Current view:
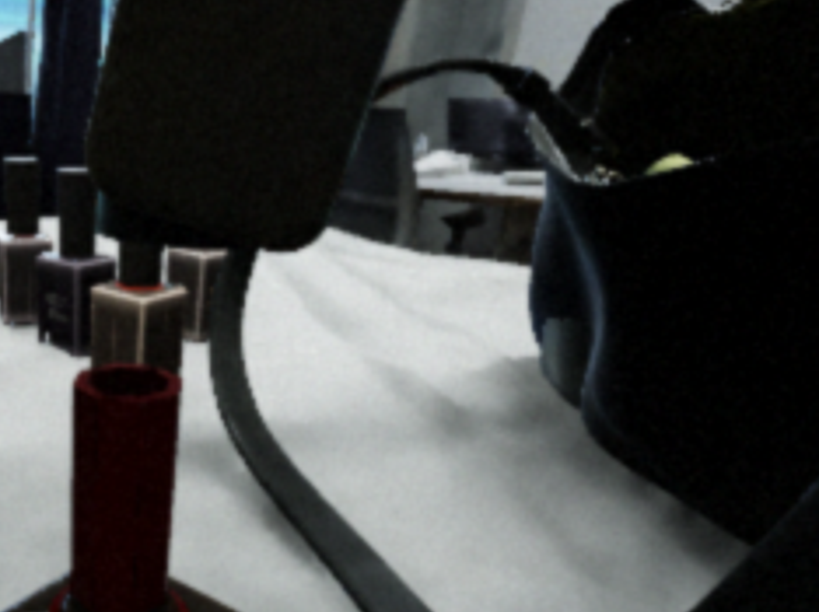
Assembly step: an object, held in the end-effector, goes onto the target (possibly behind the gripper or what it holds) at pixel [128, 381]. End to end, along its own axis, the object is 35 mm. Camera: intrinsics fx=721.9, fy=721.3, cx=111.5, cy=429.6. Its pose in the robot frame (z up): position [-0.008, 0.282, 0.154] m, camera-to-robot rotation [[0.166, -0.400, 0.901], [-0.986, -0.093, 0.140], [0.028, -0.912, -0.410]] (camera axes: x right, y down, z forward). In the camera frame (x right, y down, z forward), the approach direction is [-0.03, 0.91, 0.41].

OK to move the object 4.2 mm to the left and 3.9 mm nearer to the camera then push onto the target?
Not yet. Tilt the object's top 2.0° to the left and 2.9° nearer to the camera, pivoting on its lower end. Then make that move, and guide it straight on.

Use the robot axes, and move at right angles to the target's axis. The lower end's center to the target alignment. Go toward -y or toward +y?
+y

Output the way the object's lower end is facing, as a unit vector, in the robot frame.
[-0.05, 0.03, -1.00]

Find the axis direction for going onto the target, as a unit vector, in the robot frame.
[0.00, 0.00, -1.00]

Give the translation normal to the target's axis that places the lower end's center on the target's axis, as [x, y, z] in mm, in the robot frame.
[-4.3, 3.8, 0.0]

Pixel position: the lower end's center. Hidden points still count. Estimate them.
(173, 238)

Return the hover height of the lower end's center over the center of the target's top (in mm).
15.3
